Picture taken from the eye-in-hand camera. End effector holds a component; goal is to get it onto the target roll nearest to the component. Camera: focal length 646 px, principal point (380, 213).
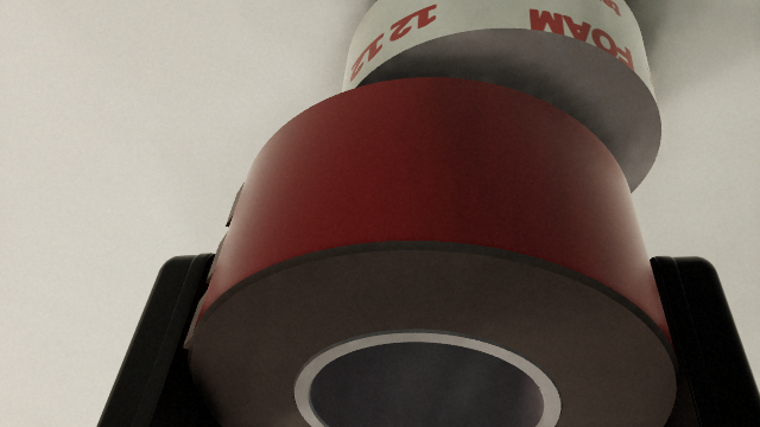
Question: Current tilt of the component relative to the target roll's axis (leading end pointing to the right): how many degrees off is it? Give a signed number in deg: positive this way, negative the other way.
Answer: -1
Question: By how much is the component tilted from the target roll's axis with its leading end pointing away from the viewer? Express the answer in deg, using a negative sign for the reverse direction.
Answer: +9
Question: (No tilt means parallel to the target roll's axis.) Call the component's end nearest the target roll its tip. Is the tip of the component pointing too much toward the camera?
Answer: No
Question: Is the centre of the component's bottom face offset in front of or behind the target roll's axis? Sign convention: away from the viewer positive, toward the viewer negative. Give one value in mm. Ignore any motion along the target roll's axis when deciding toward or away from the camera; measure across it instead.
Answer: +2.3
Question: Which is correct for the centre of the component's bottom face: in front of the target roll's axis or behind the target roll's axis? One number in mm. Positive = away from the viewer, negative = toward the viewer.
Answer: +2.3
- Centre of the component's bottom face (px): (429, 238)
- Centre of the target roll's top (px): (491, 156)
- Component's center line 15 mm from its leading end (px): (425, 328)
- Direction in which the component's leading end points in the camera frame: [0.08, -0.70, 0.70]
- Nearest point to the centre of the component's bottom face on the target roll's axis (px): (493, 229)
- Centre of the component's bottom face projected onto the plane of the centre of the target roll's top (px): (432, 166)
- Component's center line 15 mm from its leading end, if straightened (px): (424, 338)
